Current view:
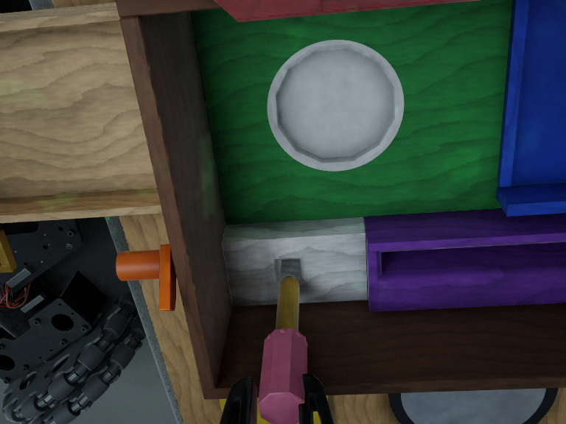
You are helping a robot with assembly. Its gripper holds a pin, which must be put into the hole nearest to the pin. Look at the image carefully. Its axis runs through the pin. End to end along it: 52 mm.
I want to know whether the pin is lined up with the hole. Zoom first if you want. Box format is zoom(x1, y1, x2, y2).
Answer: zoom(240, 240, 340, 340)
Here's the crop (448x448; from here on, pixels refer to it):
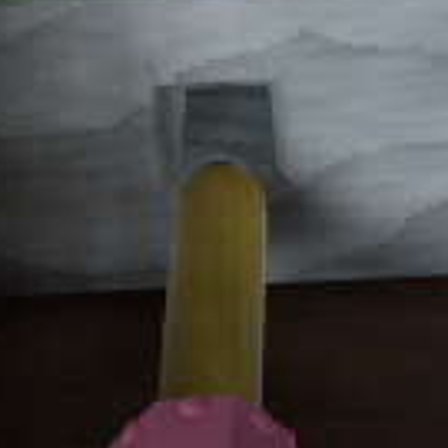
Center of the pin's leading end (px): (222, 177)
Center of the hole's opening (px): (223, 138)
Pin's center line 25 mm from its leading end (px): (208, 417)
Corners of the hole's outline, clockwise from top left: (158, 91), (277, 85), (286, 183), (170, 189)
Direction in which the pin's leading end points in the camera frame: [0.04, -0.49, 0.87]
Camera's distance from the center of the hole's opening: 18.2 cm
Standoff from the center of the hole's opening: 1.5 mm
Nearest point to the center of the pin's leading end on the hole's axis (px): (222, 150)
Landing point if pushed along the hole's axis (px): (223, 165)
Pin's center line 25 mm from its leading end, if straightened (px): (206, 414)
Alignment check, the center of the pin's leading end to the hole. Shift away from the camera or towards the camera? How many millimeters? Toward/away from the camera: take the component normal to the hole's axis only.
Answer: Towards, 2.3 mm
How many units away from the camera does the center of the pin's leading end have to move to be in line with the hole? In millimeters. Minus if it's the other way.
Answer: -2.3
